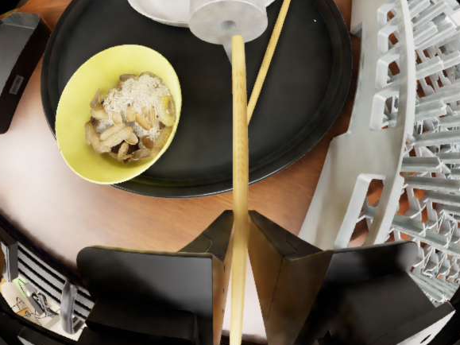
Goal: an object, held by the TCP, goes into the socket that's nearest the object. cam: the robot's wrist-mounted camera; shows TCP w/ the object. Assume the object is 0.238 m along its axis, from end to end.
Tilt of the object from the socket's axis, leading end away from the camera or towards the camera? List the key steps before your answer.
If it were straight, the object would be seen about 55° from end-on
It's seen about 49° from end-on
Its rear end leans 55 - 49 = 6° towards the camera, so its leading end points away from the camera
Answer: away

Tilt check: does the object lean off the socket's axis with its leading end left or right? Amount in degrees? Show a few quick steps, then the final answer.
Leading end at [237, 37]
50 mm back along its center line: [239, 110]
If it were straight, that would be at [241, 113]
The difference has a component of 1.2 px left
At about 1.9 px/mm, that's 1.2 / 1.9 = 0.6 mm
Its rear end leans asin(0.6 / 50) = 1° that way, so its leading end points right
Answer: 1 degree right
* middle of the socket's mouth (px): [228, 25]
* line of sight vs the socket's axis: 51 degrees
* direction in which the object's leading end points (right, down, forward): [0.01, -1.00, 0.01]
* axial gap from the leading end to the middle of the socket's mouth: 10.4 mm
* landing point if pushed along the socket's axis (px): [236, 25]
